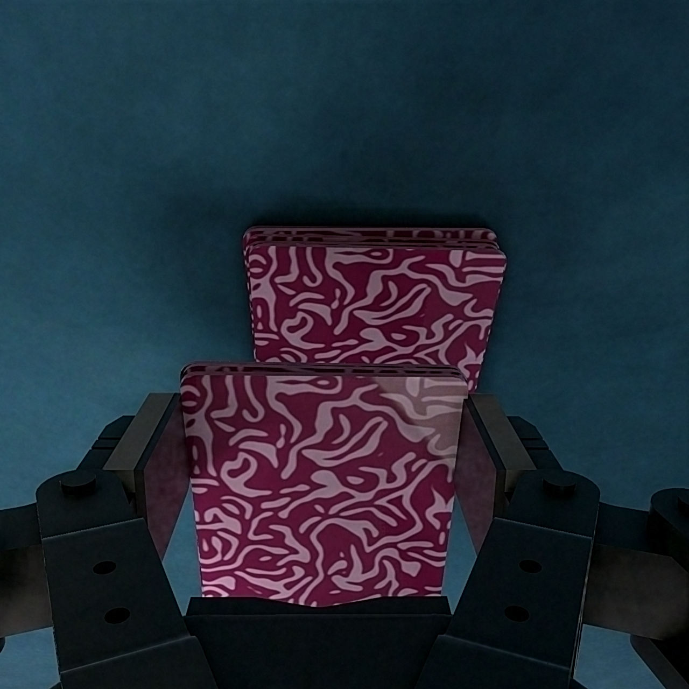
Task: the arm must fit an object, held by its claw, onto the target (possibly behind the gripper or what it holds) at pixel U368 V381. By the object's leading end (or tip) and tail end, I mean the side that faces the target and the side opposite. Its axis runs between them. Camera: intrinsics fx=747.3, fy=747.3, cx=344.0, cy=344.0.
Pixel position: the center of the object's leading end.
[320, 518]
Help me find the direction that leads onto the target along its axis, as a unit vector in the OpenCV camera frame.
[0.00, -0.71, 0.70]
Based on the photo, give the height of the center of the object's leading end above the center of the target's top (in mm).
36.8
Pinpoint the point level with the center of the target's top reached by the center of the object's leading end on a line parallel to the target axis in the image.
[322, 396]
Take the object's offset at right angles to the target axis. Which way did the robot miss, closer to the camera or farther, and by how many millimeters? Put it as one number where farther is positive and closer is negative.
+6.1 mm
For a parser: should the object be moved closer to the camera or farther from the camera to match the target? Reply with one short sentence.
It should be moved closer to the camera.
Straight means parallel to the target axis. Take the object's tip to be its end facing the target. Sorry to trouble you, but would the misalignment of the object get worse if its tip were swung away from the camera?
Yes
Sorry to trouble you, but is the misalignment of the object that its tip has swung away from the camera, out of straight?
Yes
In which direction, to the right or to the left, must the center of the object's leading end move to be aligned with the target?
right
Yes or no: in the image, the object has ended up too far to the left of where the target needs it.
Yes
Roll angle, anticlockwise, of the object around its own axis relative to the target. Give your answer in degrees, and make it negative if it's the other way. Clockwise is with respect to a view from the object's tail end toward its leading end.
0
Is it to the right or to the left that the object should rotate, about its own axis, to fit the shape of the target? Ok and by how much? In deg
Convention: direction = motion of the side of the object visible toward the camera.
0 deg
